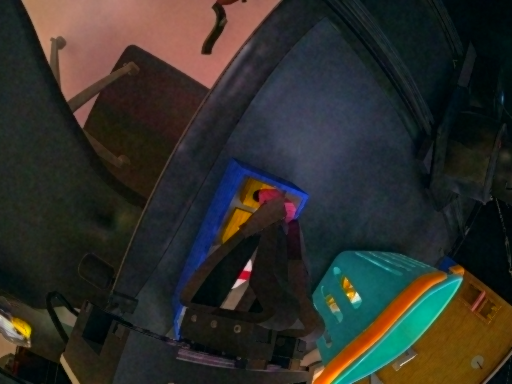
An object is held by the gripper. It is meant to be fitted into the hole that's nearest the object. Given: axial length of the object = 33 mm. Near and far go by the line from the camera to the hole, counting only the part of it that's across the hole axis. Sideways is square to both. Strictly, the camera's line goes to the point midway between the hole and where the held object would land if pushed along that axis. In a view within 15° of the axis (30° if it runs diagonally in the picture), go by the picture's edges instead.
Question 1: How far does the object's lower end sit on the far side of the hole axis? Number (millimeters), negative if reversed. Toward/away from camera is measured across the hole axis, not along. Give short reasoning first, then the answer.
Leading end at (263, 193), hole at (259, 196)
Gap along the axis ≈ 8.7 mm
Pushed straight in, it lands at (259, 189)
Its miss has a component of 5.5 px toward the camera
Scale that way ≈ 1.07 px/mm
Offset = 5.5 / 1.07 = 5.1 mm
So: -5.1
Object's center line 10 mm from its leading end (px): (268, 198)
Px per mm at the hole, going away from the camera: 1.1
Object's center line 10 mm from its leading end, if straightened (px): (268, 198)
